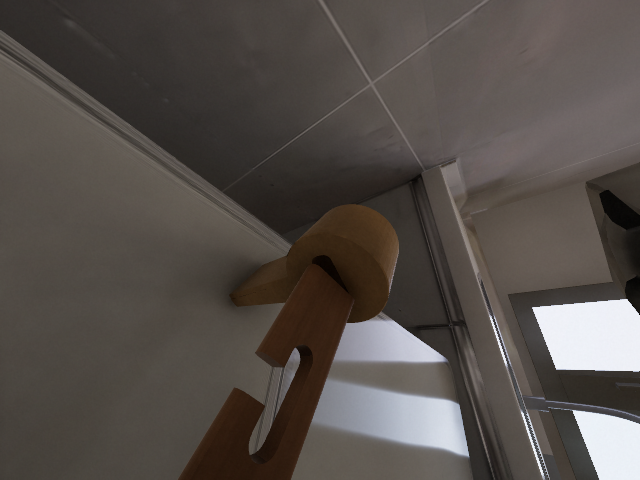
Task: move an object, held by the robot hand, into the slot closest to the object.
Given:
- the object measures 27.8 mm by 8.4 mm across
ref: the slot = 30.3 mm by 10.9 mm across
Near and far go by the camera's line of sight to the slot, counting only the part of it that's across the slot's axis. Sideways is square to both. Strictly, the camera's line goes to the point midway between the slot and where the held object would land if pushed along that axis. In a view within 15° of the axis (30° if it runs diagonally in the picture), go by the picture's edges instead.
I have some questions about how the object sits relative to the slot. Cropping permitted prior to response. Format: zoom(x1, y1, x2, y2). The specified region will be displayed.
zoom(120, 130, 470, 480)
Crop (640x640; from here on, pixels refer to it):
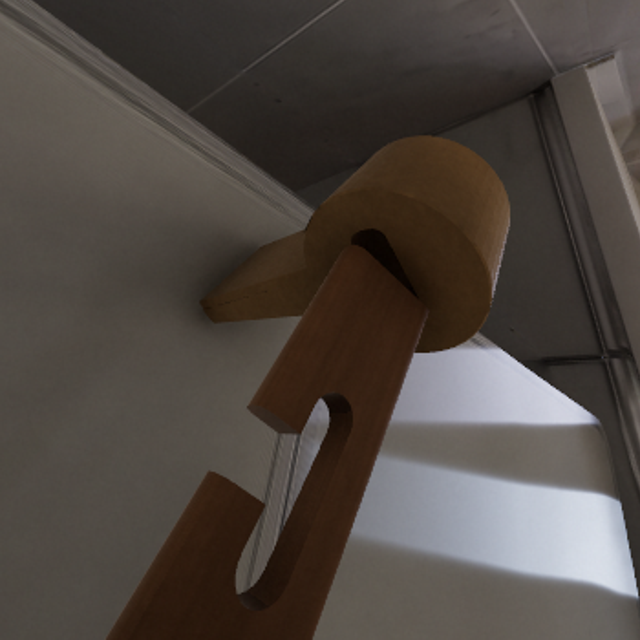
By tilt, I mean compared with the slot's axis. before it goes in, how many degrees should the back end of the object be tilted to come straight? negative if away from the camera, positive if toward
+11°
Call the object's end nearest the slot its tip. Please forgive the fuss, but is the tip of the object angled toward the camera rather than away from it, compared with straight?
Yes
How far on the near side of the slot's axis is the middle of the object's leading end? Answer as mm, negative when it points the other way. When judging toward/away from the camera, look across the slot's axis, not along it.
2
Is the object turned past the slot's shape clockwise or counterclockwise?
counterclockwise
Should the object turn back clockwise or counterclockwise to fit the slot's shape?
clockwise
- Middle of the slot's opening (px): (388, 278)
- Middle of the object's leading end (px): (385, 283)
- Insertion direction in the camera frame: [0.40, -0.45, 0.80]
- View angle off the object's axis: 56 degrees
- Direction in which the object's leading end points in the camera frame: [0.39, -0.62, 0.68]
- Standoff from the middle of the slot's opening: 4 mm
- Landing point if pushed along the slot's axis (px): (390, 274)
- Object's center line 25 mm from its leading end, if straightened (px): (342, 357)
